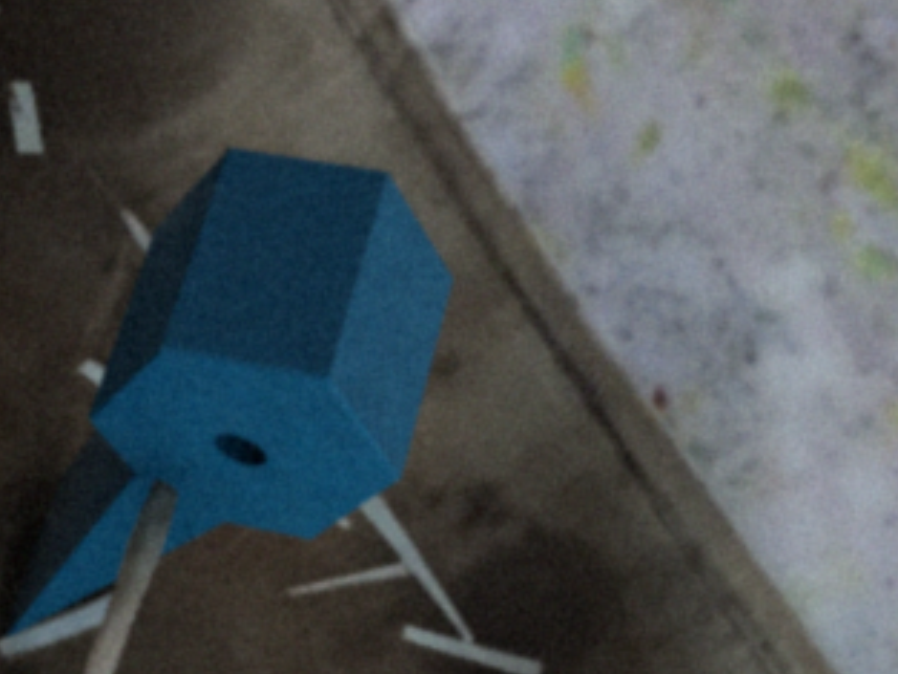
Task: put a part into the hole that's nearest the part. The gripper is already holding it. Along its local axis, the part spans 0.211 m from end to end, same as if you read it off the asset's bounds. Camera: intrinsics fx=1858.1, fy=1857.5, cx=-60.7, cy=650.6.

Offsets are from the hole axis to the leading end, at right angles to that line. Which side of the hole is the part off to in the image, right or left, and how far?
Left, 7.8 mm
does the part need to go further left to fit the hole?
no
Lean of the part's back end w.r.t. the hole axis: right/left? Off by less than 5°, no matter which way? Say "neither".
neither
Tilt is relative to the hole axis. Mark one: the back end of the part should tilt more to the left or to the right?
right
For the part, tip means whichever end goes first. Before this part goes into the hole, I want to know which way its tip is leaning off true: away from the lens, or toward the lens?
Away from the lens
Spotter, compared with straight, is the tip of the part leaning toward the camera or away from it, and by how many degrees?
Away from the camera, 5°
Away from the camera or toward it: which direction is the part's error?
Away from the camera.
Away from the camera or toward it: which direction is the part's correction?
Toward the camera.
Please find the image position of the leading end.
[167, 484]
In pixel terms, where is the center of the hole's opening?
[240, 450]
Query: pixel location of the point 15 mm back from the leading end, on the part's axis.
[136, 569]
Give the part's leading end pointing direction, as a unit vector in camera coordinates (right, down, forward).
[0.34, -0.79, 0.51]
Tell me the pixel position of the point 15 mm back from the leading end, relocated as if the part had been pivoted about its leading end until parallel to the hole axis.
[137, 576]
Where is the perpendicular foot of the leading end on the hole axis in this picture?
[234, 467]
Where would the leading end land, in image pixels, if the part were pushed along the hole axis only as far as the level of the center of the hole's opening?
[172, 468]
